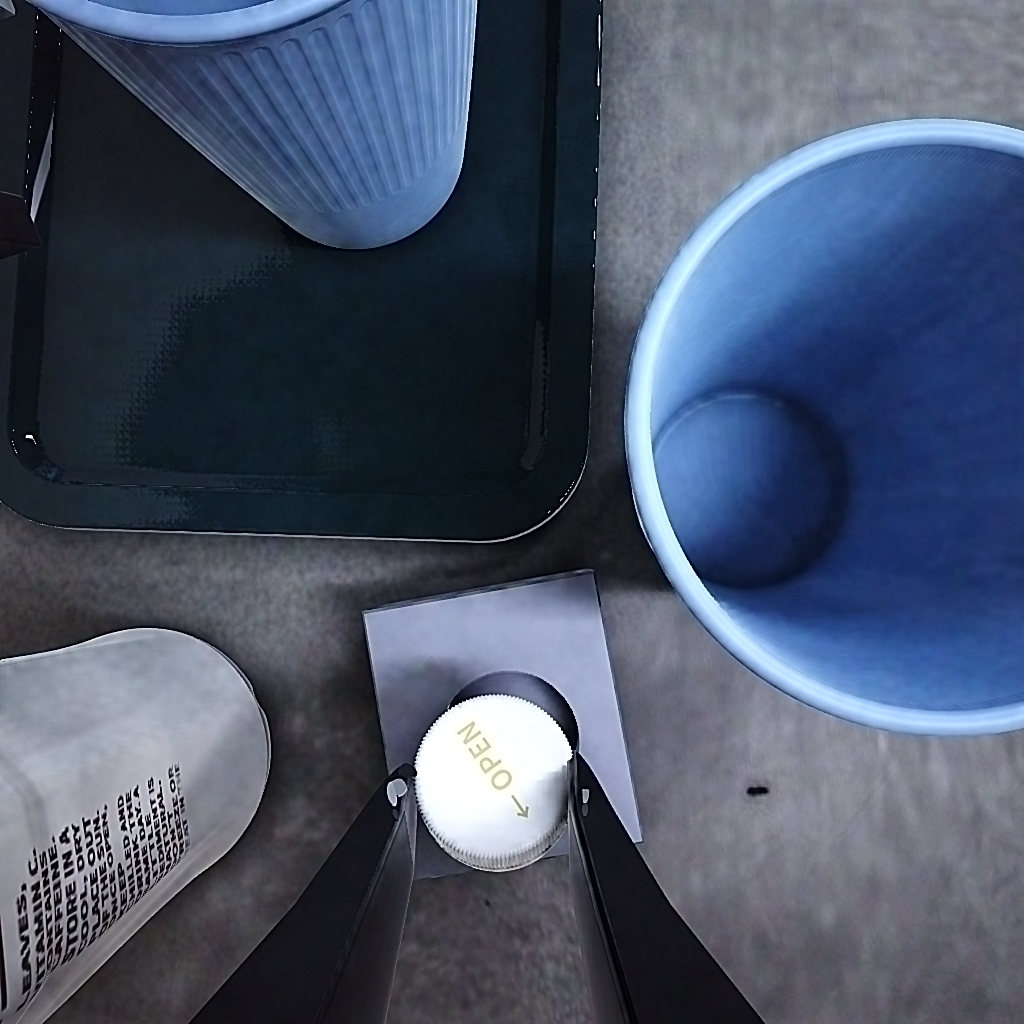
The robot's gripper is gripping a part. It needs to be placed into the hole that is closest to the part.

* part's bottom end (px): [498, 790]
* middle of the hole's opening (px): [509, 741]
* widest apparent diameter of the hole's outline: 143 px
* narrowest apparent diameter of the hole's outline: 139 px
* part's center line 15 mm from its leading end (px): [493, 771]
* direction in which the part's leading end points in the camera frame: [0.05, 0.51, 0.86]
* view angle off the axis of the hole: 13°
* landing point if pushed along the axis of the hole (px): [503, 762]
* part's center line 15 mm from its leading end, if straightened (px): [494, 813]

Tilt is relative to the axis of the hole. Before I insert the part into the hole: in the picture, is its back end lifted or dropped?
Lifted

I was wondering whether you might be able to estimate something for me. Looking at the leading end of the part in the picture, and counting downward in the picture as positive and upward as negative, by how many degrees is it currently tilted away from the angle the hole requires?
+28°

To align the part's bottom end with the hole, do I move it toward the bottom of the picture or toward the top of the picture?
up

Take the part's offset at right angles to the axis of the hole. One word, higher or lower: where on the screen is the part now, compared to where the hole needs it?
lower
